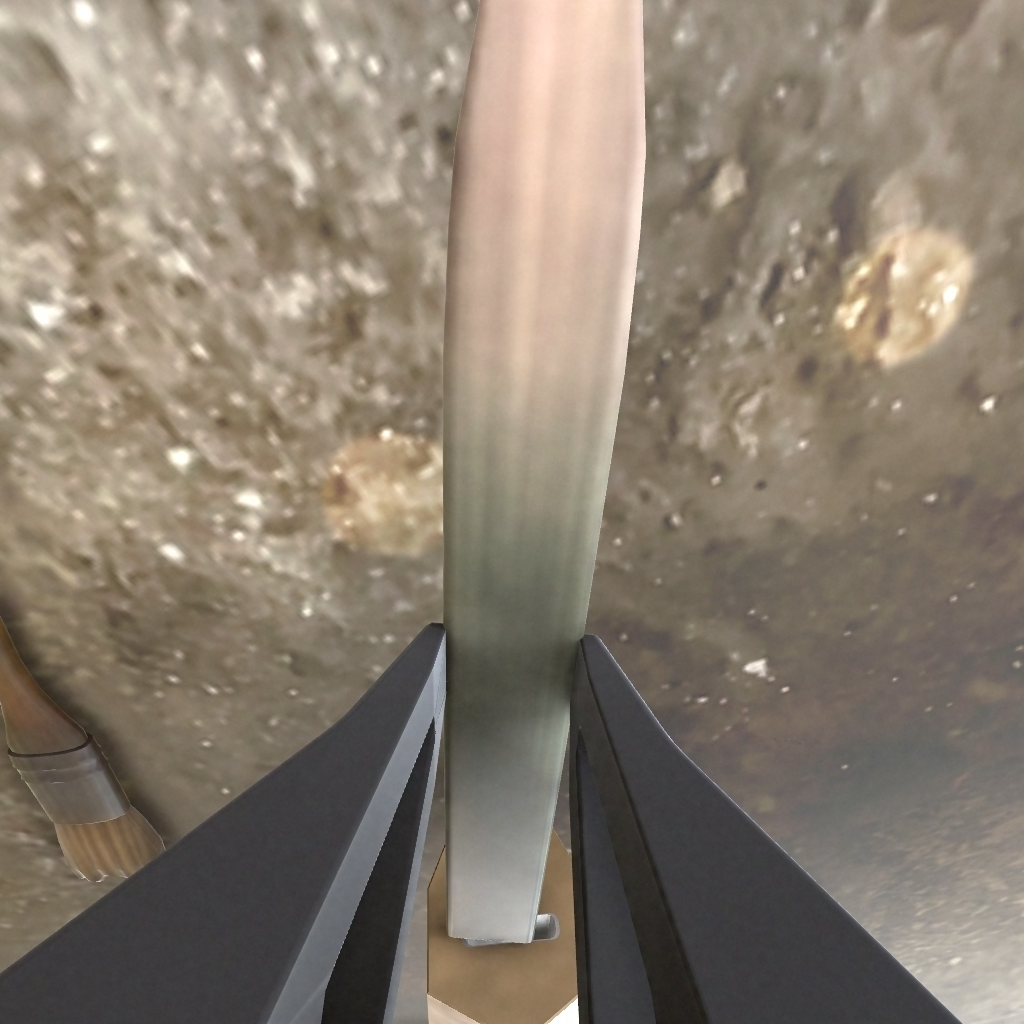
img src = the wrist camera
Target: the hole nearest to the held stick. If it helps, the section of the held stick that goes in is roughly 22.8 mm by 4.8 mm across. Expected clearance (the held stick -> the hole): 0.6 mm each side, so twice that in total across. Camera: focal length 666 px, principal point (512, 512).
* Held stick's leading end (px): (490, 933)
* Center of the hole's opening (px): (510, 929)
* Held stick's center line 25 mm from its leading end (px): (493, 889)
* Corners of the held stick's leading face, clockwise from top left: (448, 920), (533, 927), (532, 946), (446, 939)
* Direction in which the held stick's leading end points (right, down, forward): [-0.05, 0.80, 0.60]
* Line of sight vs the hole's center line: 25 degrees
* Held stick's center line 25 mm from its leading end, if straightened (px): (492, 882)
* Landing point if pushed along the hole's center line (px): (490, 935)
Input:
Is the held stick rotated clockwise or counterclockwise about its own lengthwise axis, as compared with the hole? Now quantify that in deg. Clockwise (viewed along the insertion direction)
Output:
9 degrees clockwise
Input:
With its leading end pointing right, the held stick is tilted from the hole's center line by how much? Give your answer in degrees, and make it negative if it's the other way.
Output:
-1
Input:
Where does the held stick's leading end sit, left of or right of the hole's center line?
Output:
Left
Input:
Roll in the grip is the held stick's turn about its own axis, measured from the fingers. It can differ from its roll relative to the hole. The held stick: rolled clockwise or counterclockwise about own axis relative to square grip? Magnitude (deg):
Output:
0 degrees
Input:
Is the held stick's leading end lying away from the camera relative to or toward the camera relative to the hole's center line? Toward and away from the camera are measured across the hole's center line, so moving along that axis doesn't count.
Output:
Toward
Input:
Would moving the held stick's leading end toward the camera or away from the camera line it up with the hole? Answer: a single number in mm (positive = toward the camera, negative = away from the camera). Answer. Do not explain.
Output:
-1.9
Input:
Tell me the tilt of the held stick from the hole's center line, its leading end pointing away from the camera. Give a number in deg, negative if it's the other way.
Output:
4
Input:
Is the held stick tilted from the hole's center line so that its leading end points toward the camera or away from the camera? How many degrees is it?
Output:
4 degrees away
